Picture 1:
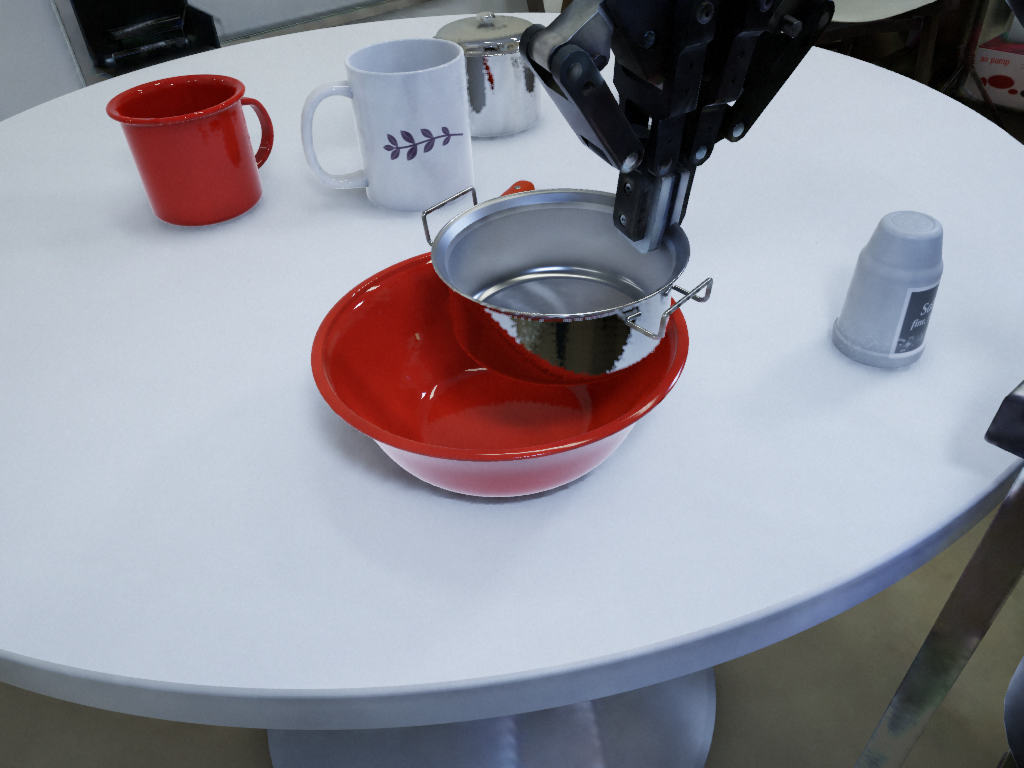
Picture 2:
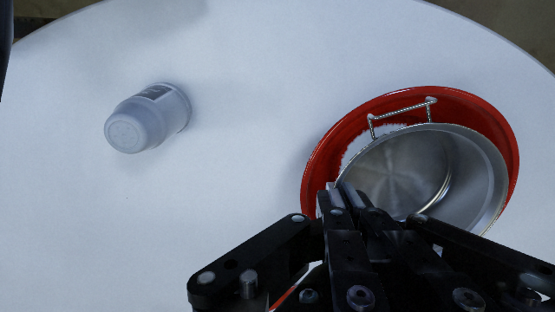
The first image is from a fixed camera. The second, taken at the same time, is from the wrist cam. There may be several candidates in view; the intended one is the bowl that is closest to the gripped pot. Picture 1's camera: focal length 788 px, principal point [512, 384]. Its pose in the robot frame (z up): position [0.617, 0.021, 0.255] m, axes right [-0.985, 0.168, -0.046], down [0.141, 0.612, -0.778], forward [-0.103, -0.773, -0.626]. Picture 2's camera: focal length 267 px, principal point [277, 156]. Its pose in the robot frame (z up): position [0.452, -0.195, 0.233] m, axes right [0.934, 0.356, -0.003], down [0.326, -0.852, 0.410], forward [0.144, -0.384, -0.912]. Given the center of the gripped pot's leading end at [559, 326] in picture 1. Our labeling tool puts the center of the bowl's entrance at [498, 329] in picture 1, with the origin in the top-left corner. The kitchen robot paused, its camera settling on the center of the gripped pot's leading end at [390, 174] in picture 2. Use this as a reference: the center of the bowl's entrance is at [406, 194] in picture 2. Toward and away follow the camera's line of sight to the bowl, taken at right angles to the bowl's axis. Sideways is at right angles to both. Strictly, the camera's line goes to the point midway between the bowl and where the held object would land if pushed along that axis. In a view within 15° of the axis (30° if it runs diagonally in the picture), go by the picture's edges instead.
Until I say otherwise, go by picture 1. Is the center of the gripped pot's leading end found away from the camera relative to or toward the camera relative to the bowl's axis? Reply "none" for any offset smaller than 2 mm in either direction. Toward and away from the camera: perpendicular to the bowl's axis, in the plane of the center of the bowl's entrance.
Toward
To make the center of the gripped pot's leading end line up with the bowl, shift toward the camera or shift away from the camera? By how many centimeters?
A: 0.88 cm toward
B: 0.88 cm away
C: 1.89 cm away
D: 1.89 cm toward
B
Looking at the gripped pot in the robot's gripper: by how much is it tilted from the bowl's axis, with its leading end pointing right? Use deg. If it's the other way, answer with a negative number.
0
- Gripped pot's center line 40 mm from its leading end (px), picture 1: [559, 242]
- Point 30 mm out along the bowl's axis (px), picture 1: [494, 269]
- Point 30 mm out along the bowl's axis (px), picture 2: [426, 218]
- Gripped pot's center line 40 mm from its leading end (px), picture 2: [416, 206]
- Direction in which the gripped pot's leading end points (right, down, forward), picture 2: [0.01, -0.41, 0.91]
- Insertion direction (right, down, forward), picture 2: [0.00, -0.41, 0.91]
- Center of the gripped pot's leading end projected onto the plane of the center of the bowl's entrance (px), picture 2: [387, 170]
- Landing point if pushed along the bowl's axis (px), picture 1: [559, 338]
